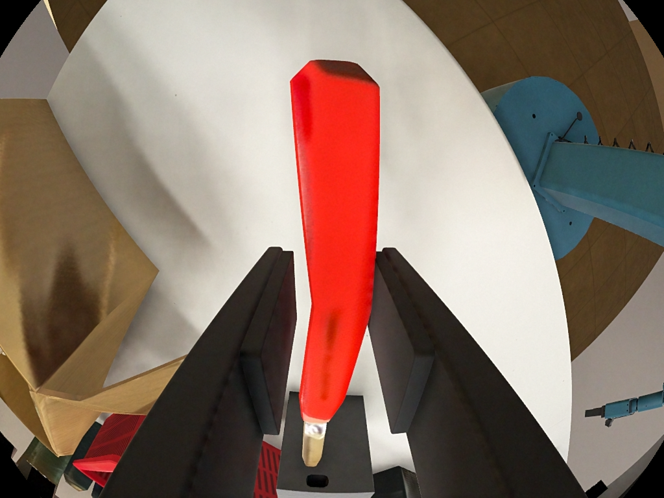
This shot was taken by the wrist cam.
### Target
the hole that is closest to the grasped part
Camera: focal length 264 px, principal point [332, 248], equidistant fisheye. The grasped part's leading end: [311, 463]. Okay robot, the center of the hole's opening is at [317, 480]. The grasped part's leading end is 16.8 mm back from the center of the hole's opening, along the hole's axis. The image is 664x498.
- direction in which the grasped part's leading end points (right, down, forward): [-0.08, 0.96, 0.27]
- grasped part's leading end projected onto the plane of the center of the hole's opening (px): [309, 474]
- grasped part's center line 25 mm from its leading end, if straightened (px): [313, 442]

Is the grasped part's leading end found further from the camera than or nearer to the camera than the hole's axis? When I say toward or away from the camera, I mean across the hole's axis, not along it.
further

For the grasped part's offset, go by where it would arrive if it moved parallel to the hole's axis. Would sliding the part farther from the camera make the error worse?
Yes

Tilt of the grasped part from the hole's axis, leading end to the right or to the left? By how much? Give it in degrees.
1° right
